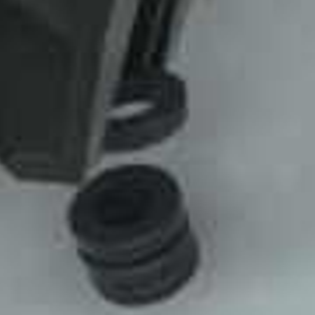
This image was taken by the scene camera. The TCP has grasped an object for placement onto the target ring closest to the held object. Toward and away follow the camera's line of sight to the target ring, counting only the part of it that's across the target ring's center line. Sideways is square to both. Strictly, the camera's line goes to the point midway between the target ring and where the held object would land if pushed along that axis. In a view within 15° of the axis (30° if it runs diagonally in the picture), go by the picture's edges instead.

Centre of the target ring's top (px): (123, 203)
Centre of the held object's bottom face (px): (131, 120)
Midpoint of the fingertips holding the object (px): (109, 126)
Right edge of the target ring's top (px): (178, 182)
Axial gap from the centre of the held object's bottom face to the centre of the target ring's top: 9.6 mm
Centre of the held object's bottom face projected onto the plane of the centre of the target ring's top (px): (162, 200)

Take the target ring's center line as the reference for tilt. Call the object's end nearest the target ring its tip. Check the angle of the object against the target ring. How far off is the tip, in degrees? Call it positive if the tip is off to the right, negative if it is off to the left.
-5°

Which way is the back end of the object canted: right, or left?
It's canted right.

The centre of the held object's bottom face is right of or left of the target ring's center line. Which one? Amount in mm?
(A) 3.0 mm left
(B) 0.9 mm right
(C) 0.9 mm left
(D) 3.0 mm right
D

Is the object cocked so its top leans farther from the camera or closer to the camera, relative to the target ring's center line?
Farther

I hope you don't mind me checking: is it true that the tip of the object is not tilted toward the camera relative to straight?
No
